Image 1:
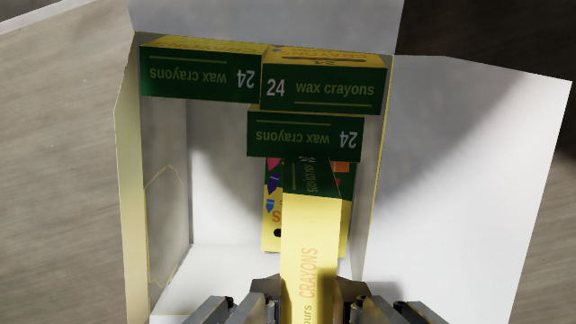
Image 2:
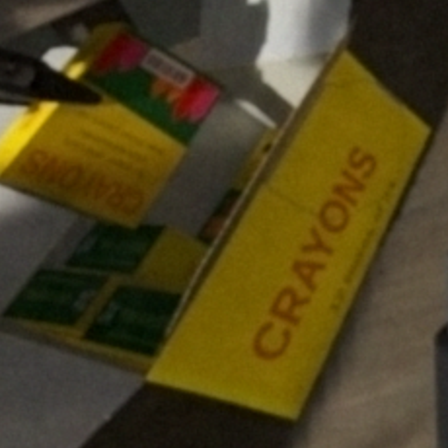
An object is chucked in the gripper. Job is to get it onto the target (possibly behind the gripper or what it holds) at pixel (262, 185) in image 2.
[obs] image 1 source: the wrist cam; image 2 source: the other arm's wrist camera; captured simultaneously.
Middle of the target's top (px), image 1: [307, 200]
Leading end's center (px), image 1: [302, 229]
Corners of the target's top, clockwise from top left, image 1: [266, 138], [359, 146], [344, 257], [259, 250]
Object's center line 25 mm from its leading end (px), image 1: [302, 247]
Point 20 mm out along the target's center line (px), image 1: [307, 212]
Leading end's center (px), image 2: [171, 151]
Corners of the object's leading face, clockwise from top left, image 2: [201, 86], [228, 84], [135, 228], [106, 226]
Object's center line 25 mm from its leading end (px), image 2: [132, 131]
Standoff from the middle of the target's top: 0.069 m
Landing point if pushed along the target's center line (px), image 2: [256, 201]
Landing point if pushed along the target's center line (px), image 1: [303, 186]

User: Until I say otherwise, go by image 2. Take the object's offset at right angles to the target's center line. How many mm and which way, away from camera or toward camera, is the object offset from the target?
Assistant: 7 mm toward the camera.

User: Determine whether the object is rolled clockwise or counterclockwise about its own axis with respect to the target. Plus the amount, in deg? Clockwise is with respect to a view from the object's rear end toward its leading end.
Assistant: 2 deg counterclockwise

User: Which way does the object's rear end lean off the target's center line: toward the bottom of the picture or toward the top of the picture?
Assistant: Down
